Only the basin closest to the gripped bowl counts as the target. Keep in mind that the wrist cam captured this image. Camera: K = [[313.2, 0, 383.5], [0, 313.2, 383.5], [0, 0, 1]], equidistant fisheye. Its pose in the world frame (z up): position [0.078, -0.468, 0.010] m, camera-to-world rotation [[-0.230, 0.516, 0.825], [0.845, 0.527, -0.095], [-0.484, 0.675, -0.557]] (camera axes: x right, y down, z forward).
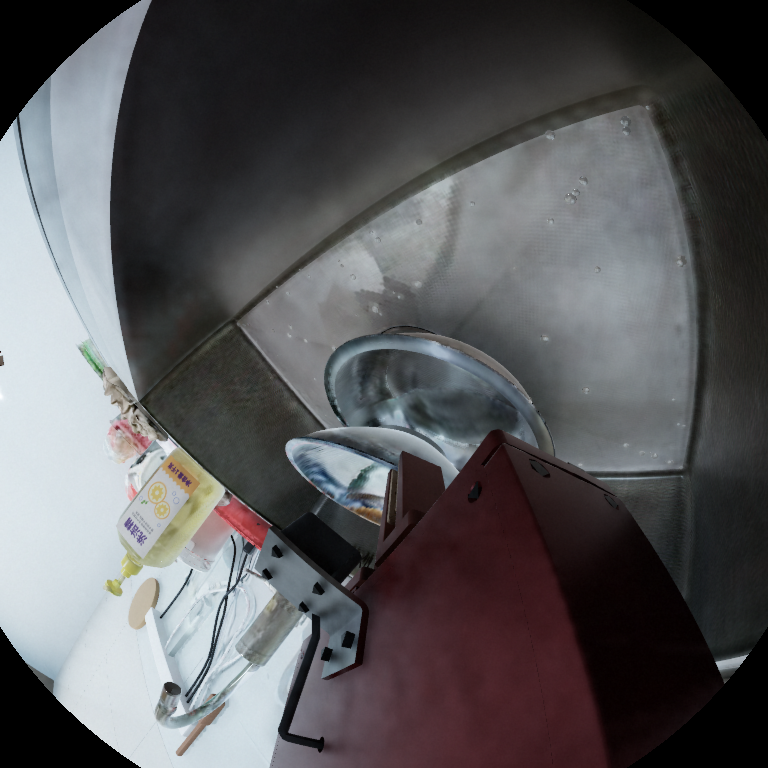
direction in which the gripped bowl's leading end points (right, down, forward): [0.41, -0.72, 0.56]
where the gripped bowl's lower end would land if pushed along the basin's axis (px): (420, 428)
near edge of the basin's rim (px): (466, 370)
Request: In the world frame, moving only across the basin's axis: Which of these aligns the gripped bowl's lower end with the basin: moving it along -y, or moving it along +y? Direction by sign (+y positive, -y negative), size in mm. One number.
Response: 11.0
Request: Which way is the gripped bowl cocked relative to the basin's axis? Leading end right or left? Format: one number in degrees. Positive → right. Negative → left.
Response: -5
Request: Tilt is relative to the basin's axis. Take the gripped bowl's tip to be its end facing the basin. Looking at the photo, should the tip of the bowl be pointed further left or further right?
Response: It should be pointed further right.
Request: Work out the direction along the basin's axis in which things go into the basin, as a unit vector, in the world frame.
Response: [0.00, 0.00, -1.00]
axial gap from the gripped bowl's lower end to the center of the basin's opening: 23.1 mm
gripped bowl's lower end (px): (409, 449)
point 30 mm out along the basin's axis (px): (413, 465)
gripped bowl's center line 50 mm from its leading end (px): (384, 502)
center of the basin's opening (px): (428, 438)
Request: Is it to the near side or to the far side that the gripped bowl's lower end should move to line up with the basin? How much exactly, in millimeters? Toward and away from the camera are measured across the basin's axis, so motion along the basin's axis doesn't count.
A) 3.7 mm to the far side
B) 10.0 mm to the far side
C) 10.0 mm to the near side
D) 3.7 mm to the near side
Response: B
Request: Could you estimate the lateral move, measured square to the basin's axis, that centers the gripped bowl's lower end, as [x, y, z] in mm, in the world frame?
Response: [8.8, 11.0, 0.0]
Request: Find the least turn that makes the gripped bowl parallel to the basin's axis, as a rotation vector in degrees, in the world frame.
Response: [5, 0, 0]
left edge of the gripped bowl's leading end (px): (373, 432)
